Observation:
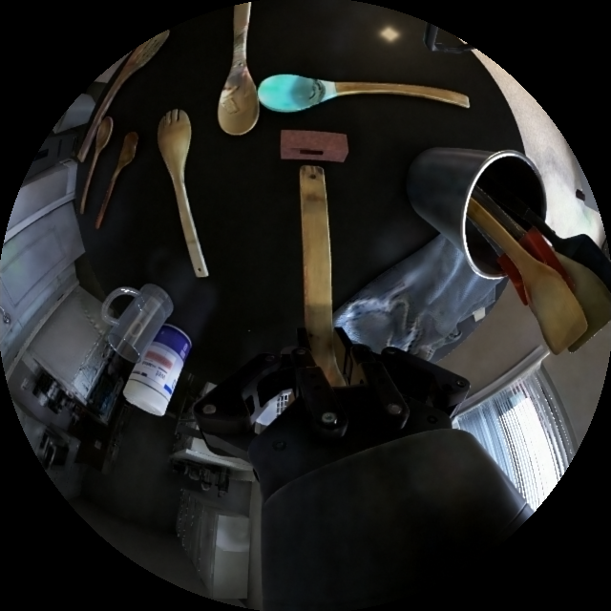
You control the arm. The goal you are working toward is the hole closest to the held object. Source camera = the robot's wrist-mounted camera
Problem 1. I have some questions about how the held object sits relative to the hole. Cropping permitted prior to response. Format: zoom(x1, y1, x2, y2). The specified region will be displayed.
zoom(230, 140, 360, 270)
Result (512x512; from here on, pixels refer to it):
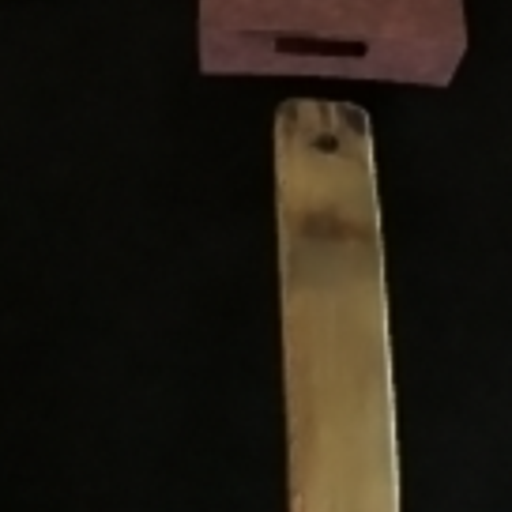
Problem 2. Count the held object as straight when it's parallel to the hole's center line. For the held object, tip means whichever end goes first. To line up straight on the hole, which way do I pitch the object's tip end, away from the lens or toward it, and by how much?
Toward the lens, 14°
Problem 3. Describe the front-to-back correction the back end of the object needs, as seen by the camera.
Leaning away from the camera
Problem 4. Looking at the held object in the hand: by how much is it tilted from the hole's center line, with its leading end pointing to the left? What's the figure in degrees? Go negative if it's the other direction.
1
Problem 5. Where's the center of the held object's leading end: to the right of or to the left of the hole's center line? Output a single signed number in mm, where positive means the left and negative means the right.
0.2
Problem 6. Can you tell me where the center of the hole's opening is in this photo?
(320, 47)
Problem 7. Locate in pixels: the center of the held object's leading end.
(321, 105)
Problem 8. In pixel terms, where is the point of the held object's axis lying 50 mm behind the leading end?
(329, 247)
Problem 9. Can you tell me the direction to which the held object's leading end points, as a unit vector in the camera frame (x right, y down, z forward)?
[-0.02, -0.99, 0.15]
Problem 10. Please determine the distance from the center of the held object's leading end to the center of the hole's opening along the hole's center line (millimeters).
20.5 mm
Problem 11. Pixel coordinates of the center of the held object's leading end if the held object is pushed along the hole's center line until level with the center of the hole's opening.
(319, 47)
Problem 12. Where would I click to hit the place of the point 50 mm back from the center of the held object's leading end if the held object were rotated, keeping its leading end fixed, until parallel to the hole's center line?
(326, 269)
